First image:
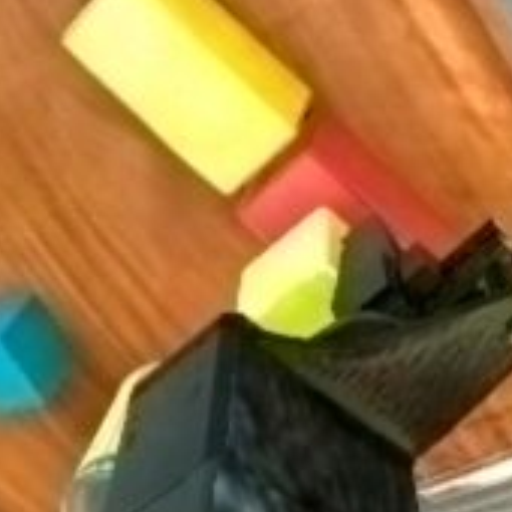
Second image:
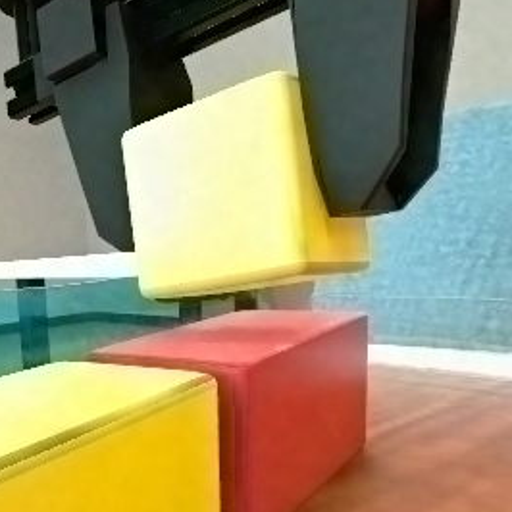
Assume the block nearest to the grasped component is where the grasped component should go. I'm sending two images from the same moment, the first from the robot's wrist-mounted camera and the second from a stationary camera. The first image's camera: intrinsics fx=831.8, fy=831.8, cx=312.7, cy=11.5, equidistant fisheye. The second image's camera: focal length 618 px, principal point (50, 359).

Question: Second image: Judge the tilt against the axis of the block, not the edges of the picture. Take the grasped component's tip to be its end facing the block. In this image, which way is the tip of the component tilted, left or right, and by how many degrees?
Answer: Right, 5 degrees
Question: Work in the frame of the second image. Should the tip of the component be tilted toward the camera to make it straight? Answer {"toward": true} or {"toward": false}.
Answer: {"toward": false}
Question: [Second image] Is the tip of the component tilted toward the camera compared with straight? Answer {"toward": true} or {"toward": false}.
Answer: {"toward": true}
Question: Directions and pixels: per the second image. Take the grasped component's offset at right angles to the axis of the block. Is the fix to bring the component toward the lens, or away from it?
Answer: Away from the lens, 7.1 mm.
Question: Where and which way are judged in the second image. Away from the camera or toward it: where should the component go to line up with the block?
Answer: Away from it
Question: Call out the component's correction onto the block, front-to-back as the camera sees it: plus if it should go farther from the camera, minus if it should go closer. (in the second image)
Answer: +7.1 mm
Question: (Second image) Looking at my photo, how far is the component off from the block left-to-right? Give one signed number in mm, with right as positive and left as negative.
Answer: +2.5 mm
